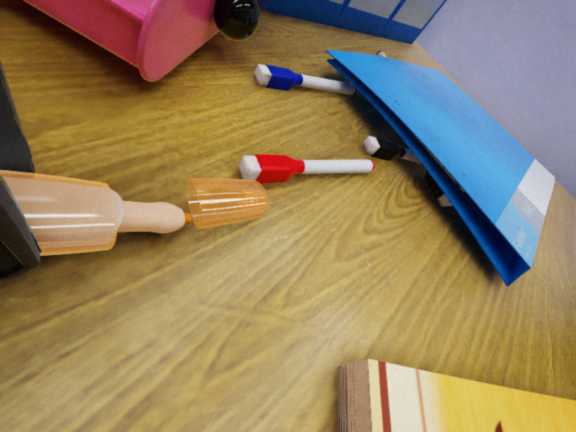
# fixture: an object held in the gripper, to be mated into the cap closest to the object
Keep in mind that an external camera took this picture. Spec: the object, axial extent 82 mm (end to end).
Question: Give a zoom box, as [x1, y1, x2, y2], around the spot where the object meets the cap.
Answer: [80, 130, 230, 280]
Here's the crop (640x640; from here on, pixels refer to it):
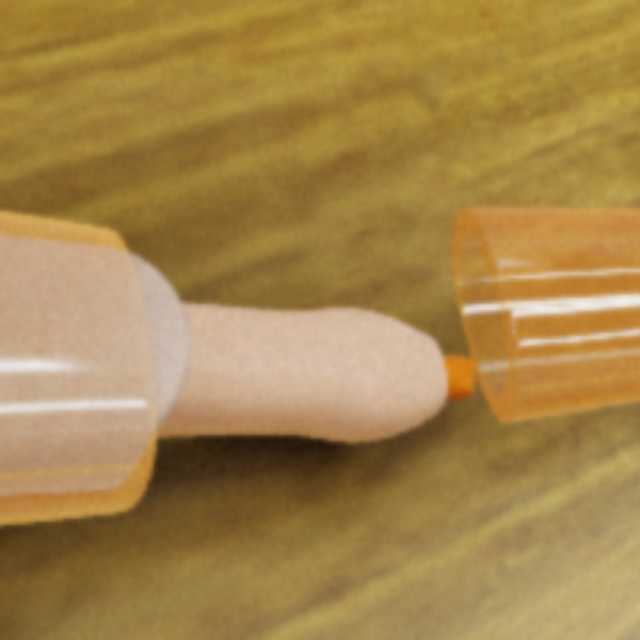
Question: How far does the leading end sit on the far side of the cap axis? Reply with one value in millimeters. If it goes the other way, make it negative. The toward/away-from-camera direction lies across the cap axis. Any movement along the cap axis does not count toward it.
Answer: -5.3
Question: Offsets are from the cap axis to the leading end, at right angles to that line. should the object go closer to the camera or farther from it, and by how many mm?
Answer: farther from the camera, 5.3 mm
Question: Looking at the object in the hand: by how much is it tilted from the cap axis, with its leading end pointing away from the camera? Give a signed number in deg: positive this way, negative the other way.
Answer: 15
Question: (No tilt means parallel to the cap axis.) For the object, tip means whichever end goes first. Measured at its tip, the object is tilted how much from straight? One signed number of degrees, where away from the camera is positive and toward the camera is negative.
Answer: +15°
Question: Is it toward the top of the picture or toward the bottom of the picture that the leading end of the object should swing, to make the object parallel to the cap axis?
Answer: up
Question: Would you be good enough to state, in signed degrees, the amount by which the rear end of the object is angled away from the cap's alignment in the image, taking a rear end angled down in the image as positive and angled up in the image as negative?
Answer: -7°
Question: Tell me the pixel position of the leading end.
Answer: [476, 378]
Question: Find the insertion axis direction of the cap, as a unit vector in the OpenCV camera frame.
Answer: [0.82, -0.10, 0.56]
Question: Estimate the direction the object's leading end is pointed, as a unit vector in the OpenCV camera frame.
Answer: [0.66, 0.03, 0.75]
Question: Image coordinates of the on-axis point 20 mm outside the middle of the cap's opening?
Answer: [281, 329]
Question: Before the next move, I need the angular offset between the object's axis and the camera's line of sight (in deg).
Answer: 59°
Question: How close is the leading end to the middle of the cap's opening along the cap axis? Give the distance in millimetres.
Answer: 3.0 mm
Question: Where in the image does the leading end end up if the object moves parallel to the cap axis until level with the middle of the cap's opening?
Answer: [505, 375]
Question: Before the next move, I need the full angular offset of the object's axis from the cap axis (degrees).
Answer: 16°
